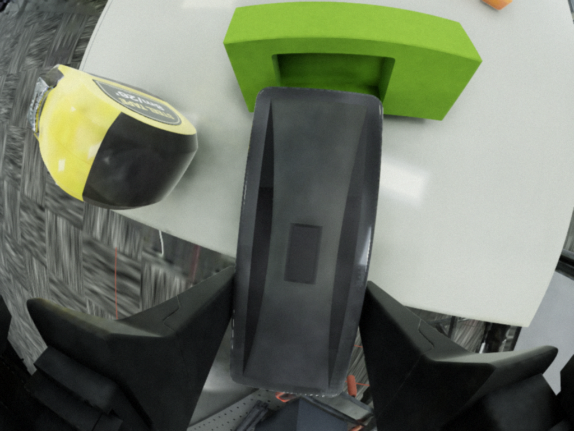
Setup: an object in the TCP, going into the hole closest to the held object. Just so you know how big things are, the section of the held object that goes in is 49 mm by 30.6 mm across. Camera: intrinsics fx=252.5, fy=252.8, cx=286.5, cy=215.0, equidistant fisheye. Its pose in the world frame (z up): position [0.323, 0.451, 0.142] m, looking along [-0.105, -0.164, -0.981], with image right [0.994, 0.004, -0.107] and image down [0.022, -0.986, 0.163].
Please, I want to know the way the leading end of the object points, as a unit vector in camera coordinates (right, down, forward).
[0.11, -0.99, -0.02]
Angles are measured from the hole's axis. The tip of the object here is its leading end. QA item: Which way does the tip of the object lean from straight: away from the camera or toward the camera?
The tip leans 14° toward the camera.
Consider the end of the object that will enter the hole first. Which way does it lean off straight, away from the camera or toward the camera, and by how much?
Toward the camera, 14°
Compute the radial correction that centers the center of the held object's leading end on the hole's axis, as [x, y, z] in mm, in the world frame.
[5.5, 2.0, 4.6]
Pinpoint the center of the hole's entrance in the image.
[333, 80]
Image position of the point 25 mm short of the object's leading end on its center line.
[316, 159]
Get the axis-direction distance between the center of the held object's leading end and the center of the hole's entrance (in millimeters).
10
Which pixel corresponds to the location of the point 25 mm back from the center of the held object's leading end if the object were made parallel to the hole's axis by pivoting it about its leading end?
[322, 154]
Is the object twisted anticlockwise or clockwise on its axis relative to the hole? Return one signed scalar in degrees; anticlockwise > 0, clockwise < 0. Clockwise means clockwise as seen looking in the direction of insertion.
0
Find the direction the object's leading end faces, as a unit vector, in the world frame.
[0.09, 0.98, -0.16]
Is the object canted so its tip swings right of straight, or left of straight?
Right
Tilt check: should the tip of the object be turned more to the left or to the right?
left
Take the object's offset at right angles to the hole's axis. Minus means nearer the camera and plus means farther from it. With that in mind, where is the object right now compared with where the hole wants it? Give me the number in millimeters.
+5 mm
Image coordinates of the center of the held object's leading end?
[321, 103]
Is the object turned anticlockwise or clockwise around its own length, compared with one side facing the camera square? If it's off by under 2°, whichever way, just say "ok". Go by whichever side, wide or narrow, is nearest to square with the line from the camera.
ok
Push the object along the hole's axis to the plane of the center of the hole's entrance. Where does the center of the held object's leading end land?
[320, 87]
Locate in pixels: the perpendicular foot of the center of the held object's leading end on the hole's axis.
[334, 96]
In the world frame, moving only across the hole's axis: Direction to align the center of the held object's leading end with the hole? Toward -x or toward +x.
+x
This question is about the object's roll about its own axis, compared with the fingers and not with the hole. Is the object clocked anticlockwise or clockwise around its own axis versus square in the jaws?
anticlockwise
